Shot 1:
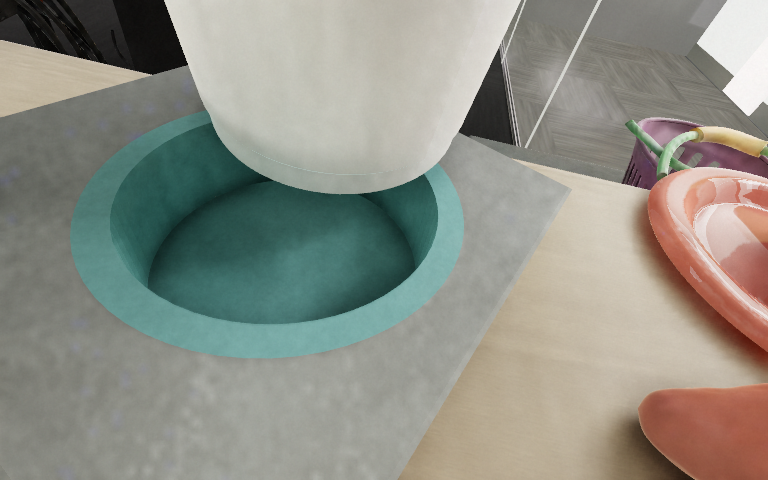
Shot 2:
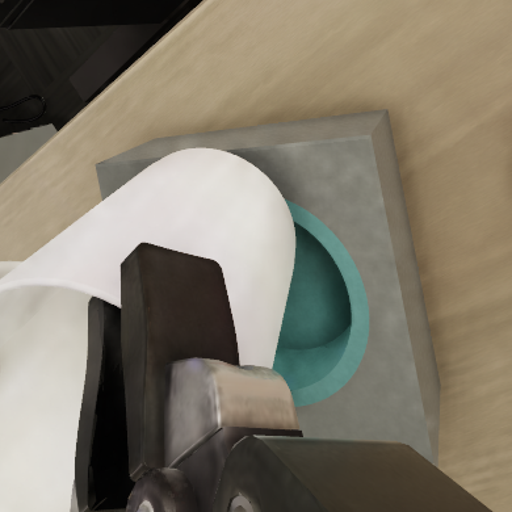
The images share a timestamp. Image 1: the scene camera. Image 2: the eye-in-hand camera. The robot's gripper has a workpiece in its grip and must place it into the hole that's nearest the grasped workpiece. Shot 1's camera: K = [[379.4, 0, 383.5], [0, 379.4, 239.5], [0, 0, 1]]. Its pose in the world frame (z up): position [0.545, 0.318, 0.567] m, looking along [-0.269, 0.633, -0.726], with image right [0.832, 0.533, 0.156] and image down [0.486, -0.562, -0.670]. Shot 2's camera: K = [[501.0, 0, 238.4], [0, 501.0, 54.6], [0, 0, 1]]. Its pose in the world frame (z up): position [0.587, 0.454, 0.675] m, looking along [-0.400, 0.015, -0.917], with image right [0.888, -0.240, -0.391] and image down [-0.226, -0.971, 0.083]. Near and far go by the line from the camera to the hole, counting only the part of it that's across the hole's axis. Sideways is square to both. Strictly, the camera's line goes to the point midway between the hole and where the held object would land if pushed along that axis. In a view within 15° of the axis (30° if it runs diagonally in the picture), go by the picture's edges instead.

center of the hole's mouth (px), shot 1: (290, 191)
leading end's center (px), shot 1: (338, 103)
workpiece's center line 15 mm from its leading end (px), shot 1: (342, 50)
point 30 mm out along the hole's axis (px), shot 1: (285, 57)
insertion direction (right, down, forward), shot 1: [-0.16, 0.67, 0.73]
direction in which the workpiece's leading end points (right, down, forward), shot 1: [-0.15, 0.54, 0.83]
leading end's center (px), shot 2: (210, 230)
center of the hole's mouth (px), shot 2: (259, 299)
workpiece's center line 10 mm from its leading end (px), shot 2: (201, 246)
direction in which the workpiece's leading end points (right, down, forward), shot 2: [0.27, -0.20, 0.94]
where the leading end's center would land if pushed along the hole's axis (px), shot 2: (218, 223)
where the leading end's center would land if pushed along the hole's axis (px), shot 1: (337, 126)
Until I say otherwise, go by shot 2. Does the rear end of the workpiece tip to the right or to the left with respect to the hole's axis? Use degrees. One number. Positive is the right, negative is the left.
10
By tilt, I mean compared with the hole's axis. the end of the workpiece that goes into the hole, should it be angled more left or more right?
right
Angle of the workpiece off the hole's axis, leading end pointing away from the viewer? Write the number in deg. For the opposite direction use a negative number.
-1
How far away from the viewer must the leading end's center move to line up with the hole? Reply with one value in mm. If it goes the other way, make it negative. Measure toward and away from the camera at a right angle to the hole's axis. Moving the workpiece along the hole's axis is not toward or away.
11
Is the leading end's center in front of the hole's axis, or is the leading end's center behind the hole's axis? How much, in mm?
11 mm in front
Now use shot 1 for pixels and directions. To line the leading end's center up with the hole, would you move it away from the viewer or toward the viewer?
toward
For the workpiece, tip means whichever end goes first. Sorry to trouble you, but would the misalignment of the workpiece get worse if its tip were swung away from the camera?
Yes
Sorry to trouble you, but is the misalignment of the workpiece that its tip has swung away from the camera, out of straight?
Yes
